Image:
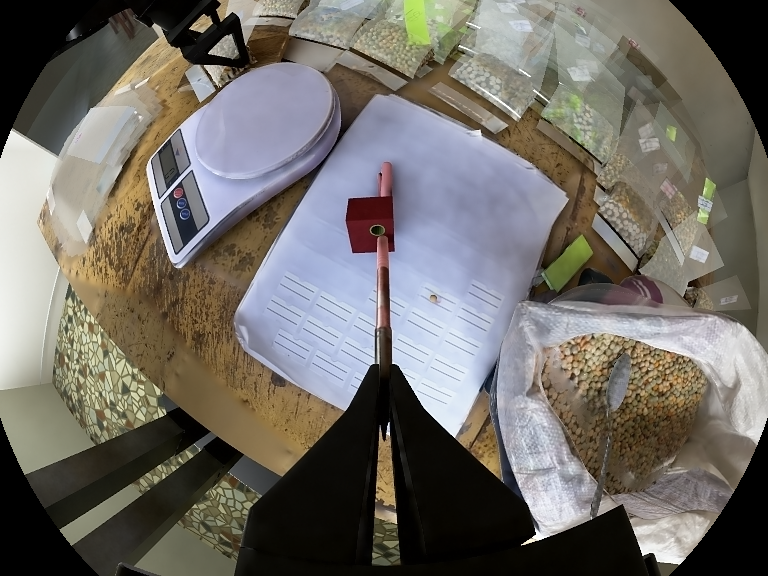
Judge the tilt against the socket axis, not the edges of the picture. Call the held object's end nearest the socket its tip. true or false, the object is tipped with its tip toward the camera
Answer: false
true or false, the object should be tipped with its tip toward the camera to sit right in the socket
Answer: true
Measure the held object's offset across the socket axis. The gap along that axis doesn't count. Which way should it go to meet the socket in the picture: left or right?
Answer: Left
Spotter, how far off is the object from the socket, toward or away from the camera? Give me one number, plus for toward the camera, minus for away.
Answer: -6 mm
